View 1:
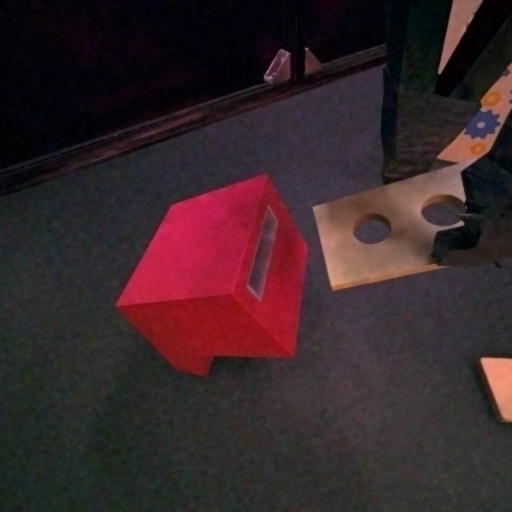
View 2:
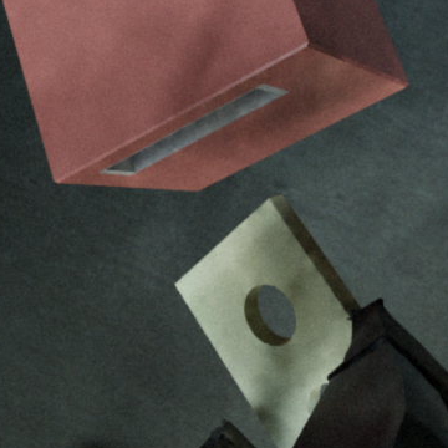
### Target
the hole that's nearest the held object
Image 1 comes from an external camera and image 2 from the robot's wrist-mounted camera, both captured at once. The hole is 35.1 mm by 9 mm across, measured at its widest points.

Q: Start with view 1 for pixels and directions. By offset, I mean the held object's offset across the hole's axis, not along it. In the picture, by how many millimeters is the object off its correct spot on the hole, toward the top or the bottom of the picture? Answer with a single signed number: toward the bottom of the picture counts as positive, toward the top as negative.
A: +2.3 mm
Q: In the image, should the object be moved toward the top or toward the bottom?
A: Top
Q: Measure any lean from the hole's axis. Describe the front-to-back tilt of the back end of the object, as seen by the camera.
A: Leaning away from the camera
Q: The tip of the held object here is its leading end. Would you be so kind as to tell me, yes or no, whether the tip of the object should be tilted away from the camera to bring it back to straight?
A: Yes
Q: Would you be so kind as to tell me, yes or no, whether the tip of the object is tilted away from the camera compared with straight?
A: No
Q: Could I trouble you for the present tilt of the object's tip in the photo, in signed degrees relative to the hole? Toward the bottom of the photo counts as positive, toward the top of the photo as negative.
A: +4°
